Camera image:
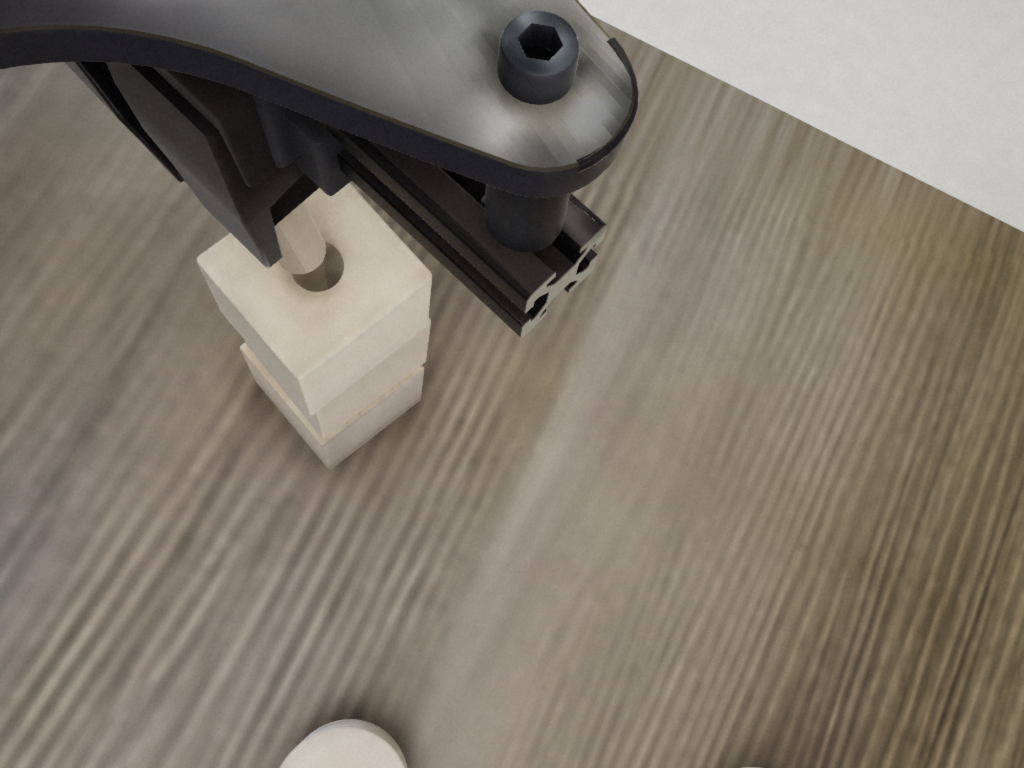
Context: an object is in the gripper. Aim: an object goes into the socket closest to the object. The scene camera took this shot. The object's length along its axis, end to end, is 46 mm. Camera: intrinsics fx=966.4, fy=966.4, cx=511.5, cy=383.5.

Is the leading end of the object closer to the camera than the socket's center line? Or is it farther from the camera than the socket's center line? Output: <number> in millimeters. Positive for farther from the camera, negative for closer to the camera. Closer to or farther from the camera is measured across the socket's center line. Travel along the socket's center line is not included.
1.2
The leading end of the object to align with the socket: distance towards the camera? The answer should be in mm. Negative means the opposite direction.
1.2
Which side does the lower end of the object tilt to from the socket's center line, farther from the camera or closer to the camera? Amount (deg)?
1 degree farther
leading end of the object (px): (301, 251)
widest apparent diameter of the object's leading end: 51 px
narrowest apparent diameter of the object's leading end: 46 px
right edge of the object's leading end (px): (326, 246)
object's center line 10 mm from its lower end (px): (288, 228)
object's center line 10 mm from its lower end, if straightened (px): (295, 226)
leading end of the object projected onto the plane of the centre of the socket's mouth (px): (303, 261)
